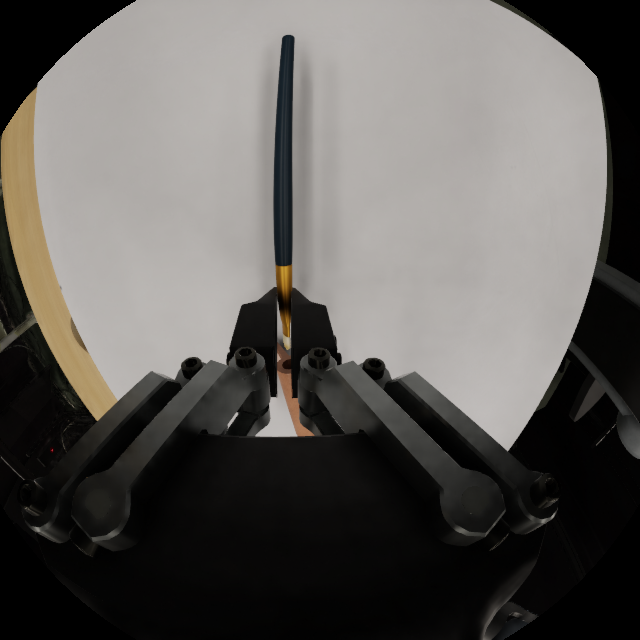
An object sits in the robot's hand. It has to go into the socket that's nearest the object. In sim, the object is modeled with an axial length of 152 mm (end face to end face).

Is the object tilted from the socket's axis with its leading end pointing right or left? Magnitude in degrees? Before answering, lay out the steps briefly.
Leading end at (287, 349)
50 mm back along its center line: (283, 250)
If it were straight, that would be at (266, 253)
The difference has a component of 17.1 px right
At about 2.35 px/mm, that's 17.1 / 2.35 = 7.3 mm
Its rear end leans asin(7.3 / 50) = 8° that way, so its leading end points left
Answer: Left, 8°

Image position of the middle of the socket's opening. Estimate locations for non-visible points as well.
(290, 364)

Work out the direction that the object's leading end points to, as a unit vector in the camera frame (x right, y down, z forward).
[-0.02, 0.89, 0.46]

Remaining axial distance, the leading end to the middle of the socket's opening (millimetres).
8.3 mm

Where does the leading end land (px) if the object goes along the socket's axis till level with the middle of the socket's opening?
(290, 361)
